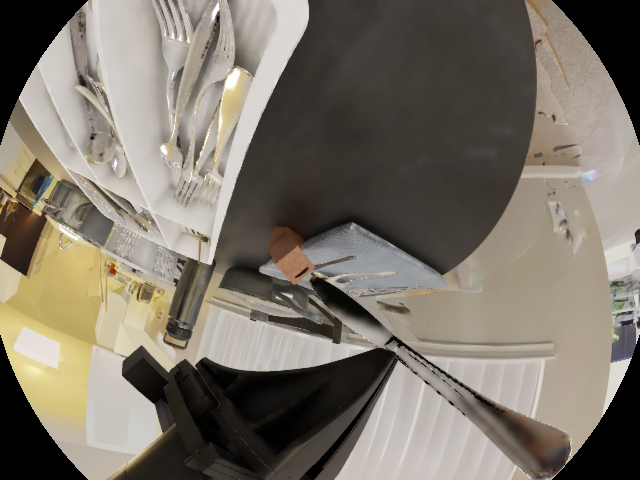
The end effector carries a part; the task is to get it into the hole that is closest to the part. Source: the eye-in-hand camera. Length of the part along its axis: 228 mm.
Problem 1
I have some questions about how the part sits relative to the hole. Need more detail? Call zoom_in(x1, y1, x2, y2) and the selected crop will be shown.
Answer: zoom_in(270, 220, 370, 320)
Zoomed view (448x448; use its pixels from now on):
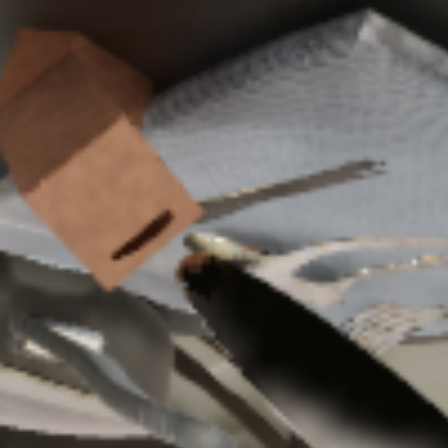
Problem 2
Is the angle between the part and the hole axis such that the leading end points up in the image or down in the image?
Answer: Down
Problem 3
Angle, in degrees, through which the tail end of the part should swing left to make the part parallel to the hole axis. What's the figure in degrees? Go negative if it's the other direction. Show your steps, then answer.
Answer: Leading end at (183, 259)
50 mm back along its center line: (300, 359)
If it were straight, that would be at (272, 382)
The difference has a component of 28.8 px right
At about 5.51 px/mm, that's 28.8 / 5.51 = 5.2 mm
Its tail end leans asin(5.2 / 50) = 6° that way, so its leading end points left
Answer: 6
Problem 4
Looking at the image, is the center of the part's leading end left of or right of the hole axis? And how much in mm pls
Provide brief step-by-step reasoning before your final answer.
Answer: Leading end at (183, 259), hole at (143, 237)
Gap along the axis ≈ 30.1 mm
Pushed straight in, it lands at (145, 205)
Its miss has a component of 2.8 px right
Scale that way ≈ 4.07 px/mm
Offset = 2.8 / 4.07 = 0.7 mm
Answer: Right, 0.7 mm
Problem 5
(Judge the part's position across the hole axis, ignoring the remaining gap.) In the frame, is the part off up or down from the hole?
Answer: up
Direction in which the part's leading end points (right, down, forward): [-0.43, -0.20, 0.88]
